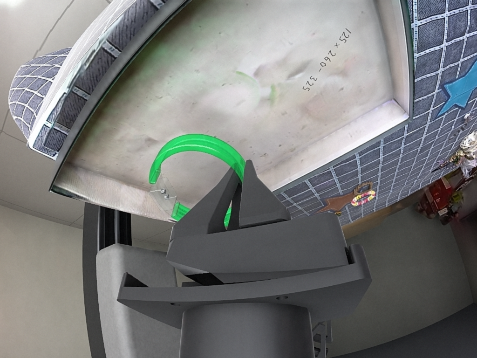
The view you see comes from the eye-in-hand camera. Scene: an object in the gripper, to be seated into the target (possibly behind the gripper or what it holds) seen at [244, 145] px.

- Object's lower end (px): [202, 180]
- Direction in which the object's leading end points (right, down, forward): [0.03, -0.62, 0.78]
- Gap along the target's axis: 0.0175 m
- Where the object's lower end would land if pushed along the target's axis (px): [199, 160]
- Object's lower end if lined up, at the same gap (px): [249, 164]

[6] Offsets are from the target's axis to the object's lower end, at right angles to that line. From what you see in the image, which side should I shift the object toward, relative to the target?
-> The right

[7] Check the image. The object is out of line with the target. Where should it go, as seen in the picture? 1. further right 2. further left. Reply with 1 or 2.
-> 1

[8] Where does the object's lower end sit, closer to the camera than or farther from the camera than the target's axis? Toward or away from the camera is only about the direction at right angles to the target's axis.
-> Farther

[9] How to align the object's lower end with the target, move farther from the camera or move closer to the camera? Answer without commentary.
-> Closer

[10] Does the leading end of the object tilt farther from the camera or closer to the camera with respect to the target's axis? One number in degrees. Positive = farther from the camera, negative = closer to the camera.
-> 24

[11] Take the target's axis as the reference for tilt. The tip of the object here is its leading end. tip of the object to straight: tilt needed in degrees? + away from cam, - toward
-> -24°

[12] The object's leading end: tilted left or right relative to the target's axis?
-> Right

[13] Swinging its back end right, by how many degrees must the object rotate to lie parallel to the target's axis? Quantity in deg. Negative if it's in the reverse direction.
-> 11
